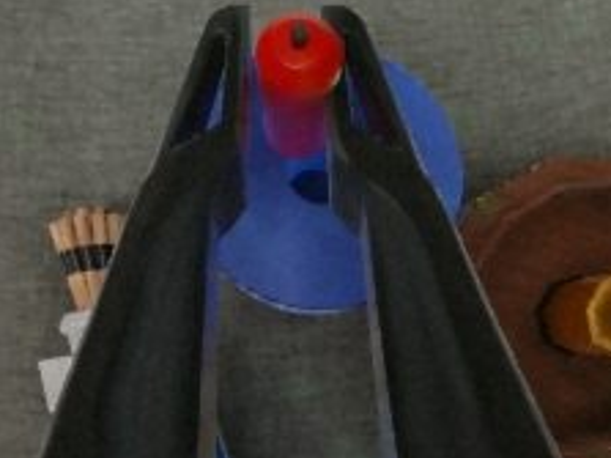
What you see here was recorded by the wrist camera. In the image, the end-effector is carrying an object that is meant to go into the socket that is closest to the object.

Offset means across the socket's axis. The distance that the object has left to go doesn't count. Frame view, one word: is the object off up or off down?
up

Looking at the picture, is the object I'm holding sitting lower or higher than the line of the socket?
higher

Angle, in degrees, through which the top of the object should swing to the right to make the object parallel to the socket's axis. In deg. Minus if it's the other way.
1
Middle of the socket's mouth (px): (321, 171)
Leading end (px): (297, 129)
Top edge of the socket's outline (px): (322, 138)
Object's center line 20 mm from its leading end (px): (298, 91)
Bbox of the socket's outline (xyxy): [286, 138, 356, 204]
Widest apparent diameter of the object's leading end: 65 px
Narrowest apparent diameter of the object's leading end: 60 px

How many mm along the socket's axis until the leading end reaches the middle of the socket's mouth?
Can't tell exactly from nearly end-on: roughly 0 to 10 mm. A side view would help.
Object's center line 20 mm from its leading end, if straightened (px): (300, 92)
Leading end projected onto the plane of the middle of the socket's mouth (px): (297, 132)
